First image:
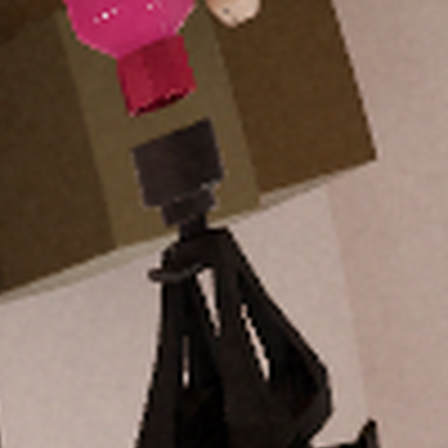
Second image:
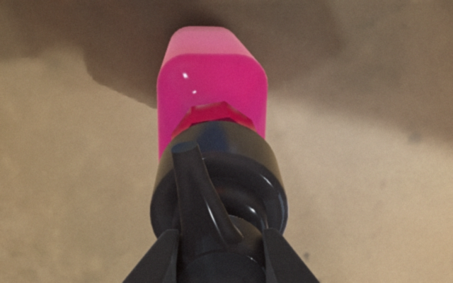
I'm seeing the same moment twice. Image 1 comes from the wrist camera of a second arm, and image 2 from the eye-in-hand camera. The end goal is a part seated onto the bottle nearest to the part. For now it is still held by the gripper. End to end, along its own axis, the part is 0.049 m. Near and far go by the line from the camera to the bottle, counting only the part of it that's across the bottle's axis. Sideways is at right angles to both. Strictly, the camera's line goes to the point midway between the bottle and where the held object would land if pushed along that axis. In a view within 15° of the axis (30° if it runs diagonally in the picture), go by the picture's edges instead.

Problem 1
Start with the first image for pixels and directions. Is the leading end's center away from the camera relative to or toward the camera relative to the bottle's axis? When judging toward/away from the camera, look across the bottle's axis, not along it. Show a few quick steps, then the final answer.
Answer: The first image: leading end at [170, 133], bottle at [162, 102]
The second image: leading end at [218, 177], bottle at [218, 162]
Let g be the gap along the axis, d the offset away from the first image's camera, and s the offset to the right in the first image
s ≈ -0.4 mm
In the first image it looks 11.3 mm out along the axis: 0.99 g + 0.13 d = 11.3
In the second image it looks 4.4 mm out along the axis: 0.36 g + 0.78 d + 0.5 s = 4.4
Solving: g = 11.3 mm, d = 0.7 mm
Final answer: Away

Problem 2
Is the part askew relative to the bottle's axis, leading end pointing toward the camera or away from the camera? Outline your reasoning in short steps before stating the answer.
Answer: If it were straight, the part would be seen about 84° from end-on
It's seen about 89° from end-on
Its back end leans 89 - 84 = 5° away from the camera, so its leading end points toward the camera
Final answer: Toward

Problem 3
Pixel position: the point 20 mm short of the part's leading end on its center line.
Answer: [184, 188]

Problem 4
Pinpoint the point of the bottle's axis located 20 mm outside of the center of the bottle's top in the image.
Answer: [177, 157]

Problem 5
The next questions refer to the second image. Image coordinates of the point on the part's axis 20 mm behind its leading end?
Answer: [219, 213]

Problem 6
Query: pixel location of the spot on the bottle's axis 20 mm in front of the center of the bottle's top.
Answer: [222, 188]

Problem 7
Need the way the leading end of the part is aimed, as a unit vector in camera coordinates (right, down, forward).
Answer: [-0.03, -0.40, 0.92]

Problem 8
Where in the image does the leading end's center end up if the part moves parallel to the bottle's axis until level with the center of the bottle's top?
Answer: [216, 163]

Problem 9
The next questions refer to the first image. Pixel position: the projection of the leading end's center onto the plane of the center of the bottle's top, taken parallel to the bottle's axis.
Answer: [162, 103]
